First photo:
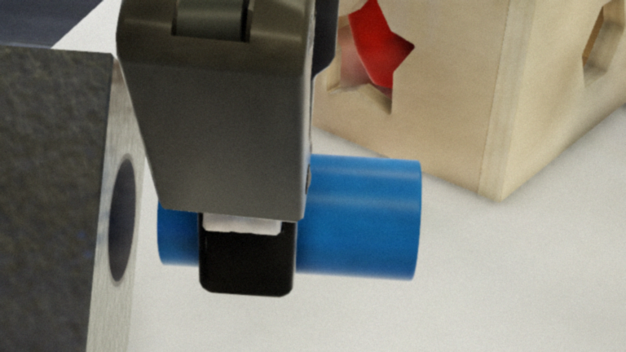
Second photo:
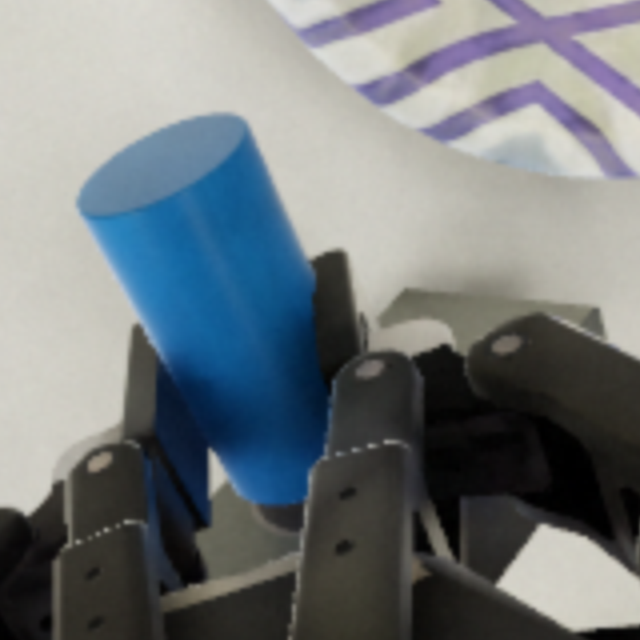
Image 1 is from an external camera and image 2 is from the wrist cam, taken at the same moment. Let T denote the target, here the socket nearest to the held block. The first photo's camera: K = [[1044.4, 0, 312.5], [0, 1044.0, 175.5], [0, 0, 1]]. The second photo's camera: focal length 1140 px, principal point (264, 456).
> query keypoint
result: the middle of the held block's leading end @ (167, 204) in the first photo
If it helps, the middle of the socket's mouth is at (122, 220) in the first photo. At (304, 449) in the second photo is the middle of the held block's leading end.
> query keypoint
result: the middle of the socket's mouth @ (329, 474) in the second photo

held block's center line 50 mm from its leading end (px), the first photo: (374, 218)
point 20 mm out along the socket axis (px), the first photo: (204, 226)
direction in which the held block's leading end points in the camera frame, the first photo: [-1.00, -0.06, 0.02]
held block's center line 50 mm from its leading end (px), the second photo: (188, 217)
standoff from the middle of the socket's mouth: 11 mm
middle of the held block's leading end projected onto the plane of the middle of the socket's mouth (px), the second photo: (325, 492)
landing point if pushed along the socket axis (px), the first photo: (122, 201)
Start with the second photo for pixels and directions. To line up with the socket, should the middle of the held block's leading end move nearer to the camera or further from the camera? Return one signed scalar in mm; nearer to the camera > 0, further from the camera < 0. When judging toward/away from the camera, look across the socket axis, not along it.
-5
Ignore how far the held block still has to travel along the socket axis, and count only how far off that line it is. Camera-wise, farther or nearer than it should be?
Nearer
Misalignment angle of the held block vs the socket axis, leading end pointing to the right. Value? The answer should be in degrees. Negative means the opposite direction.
1
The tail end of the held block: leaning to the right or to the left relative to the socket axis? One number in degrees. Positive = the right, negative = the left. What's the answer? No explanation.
-1
